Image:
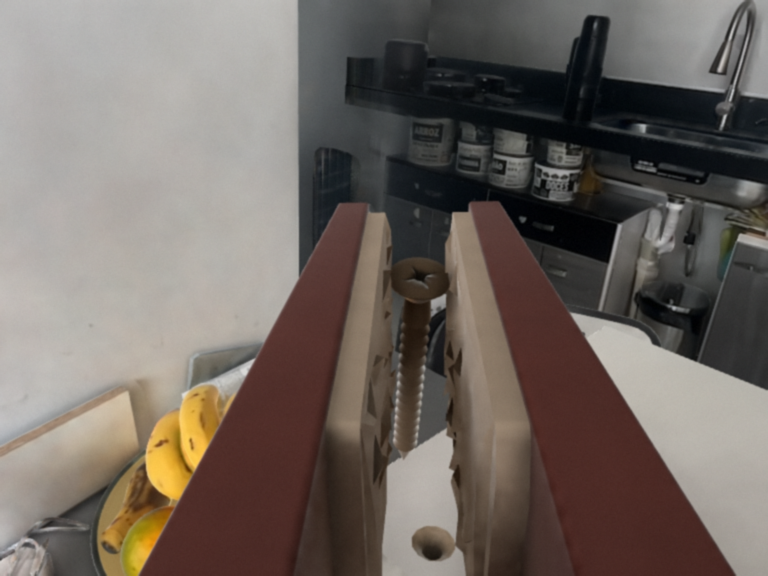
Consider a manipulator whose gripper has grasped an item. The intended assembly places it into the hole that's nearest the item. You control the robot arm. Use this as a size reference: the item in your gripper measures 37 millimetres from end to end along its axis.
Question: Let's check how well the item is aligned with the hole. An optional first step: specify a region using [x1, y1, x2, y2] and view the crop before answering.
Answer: [150, 126, 600, 576]
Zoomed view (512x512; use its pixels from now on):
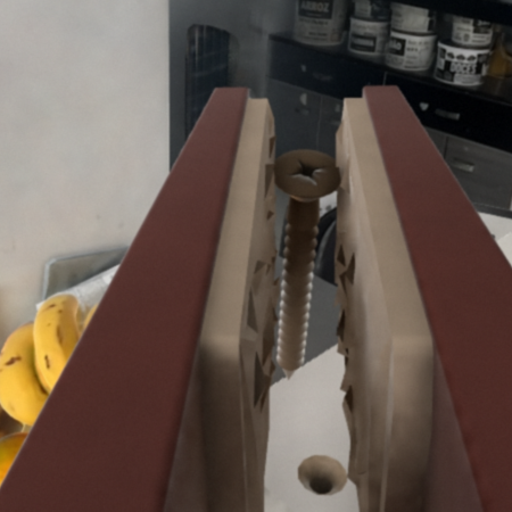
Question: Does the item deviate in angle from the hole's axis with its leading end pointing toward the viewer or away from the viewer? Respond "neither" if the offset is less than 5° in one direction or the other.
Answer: away
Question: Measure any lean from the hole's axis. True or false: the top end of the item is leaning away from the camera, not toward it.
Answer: False
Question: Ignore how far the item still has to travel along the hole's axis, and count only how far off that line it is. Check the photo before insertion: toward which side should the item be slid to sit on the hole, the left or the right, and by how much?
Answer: The right, 6 mm
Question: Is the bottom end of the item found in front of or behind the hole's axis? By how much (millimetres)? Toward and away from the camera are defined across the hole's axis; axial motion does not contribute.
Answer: in front, 5 mm
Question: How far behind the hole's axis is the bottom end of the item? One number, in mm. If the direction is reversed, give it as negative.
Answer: -5
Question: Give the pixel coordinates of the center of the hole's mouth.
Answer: (322, 474)
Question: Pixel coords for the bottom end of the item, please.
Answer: (288, 380)
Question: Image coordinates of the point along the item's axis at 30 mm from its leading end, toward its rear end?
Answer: (302, 218)
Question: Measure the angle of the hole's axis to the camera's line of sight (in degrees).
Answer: 43°
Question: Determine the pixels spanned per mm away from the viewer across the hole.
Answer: 5.2
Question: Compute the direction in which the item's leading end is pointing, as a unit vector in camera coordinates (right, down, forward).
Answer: [-0.03, 0.76, 0.65]
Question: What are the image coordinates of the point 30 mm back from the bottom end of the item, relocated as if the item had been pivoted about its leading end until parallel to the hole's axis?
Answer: (307, 178)
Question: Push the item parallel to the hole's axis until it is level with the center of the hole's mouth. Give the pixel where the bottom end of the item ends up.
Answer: (278, 494)
